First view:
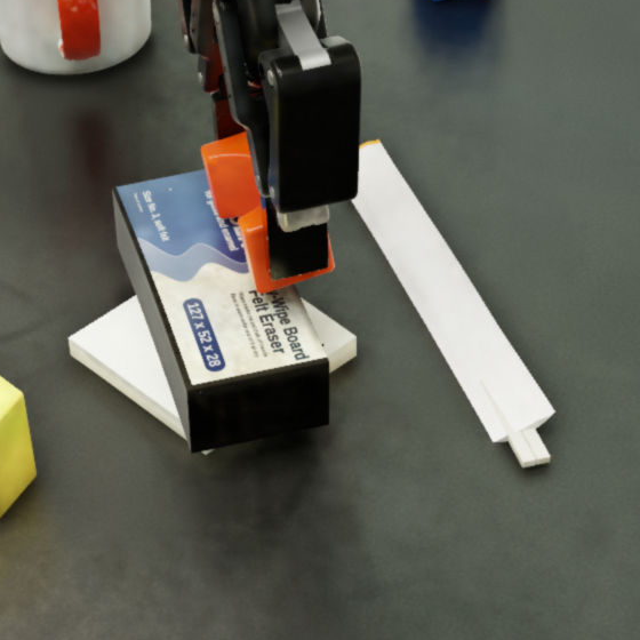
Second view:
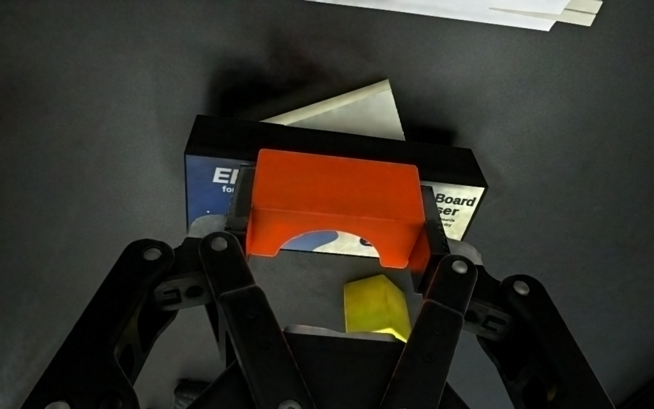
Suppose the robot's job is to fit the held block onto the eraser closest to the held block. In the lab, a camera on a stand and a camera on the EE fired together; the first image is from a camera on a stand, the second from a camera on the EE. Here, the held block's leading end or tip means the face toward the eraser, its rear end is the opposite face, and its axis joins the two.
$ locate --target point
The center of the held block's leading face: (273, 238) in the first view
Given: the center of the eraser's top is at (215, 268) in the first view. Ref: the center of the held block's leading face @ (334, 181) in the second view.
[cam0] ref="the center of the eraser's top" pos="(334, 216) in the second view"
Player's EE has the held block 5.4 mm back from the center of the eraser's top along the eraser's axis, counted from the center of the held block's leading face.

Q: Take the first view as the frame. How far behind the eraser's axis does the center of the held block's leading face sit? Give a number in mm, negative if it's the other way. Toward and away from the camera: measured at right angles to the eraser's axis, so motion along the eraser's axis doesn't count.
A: 9

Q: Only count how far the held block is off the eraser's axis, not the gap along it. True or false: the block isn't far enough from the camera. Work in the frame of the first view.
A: False

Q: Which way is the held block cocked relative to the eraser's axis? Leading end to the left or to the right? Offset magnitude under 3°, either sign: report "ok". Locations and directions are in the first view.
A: Right

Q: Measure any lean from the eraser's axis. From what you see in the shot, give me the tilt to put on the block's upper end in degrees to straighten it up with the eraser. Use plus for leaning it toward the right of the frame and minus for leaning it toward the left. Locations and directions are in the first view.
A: 8°

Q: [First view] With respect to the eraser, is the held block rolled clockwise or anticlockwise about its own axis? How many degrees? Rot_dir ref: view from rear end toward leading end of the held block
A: Anticlockwise, 2°

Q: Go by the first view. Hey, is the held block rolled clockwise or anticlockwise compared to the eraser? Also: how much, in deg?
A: Anticlockwise, 2°
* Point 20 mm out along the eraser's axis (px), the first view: (212, 225)
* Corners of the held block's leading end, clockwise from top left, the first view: (213, 207), (286, 183), (336, 271), (259, 297)
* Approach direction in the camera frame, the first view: [0.09, 0.77, 0.64]
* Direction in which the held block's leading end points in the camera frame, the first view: [0.22, 0.75, 0.62]
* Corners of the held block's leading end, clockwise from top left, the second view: (259, 146), (418, 163), (400, 213), (257, 198)
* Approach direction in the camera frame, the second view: [-0.03, -0.66, 0.75]
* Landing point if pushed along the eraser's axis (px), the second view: (333, 173)
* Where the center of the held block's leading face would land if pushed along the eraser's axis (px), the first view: (273, 249)

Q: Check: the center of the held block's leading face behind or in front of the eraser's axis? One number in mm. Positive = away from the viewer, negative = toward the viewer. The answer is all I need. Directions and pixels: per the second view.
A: -24

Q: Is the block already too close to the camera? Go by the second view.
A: Yes
